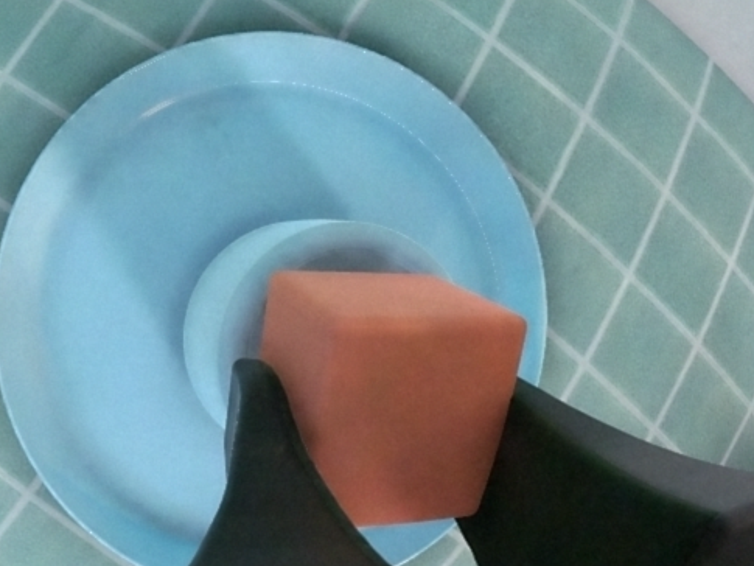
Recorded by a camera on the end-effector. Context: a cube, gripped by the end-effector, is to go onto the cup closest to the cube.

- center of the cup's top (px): [352, 358]
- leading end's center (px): [344, 361]
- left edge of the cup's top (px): [219, 358]
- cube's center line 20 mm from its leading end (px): [384, 401]
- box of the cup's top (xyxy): [220, 223, 473, 489]
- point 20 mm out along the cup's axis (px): [376, 368]
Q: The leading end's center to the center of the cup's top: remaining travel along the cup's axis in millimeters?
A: Hard to tell when looking along the axis: probably 0 to 13 mm. A look from the side would settle it.
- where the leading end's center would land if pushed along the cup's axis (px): [335, 357]
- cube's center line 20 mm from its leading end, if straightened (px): [368, 371]
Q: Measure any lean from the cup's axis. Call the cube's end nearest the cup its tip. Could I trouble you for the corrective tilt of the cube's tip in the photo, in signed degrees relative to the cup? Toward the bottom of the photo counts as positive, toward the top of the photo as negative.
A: +14°
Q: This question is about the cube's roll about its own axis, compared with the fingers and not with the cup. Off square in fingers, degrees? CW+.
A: +5°
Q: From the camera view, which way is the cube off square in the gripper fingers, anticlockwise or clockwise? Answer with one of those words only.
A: clockwise
